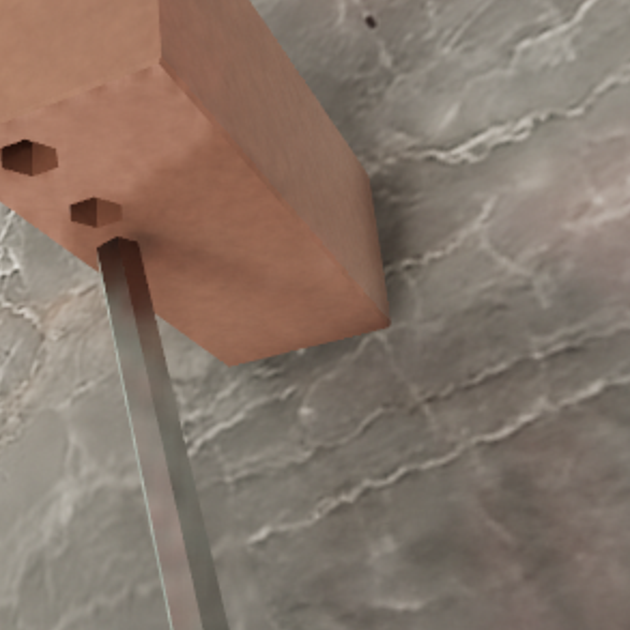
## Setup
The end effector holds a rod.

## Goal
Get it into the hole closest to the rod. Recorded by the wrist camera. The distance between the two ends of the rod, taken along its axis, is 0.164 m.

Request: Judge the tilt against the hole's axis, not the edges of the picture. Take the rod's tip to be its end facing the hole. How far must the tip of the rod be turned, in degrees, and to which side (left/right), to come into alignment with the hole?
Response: 7 degrees, right

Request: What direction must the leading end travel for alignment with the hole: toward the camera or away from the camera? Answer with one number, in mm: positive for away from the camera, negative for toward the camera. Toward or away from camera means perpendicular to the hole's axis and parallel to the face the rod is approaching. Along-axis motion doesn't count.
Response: -3.5

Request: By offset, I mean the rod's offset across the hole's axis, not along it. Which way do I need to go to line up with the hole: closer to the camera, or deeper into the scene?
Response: Closer to the camera.

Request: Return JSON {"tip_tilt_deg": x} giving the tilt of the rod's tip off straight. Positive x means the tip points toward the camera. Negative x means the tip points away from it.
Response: {"tip_tilt_deg": -15}

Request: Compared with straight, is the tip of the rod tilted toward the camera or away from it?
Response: The tip is tilted 15° away from the camera.
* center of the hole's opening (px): (95, 212)
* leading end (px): (117, 252)
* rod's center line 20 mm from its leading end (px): (150, 400)
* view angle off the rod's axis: 47 degrees
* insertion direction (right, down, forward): [-0.07, -0.91, 0.40]
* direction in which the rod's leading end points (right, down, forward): [-0.21, -0.76, 0.61]
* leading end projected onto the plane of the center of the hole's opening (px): (117, 228)
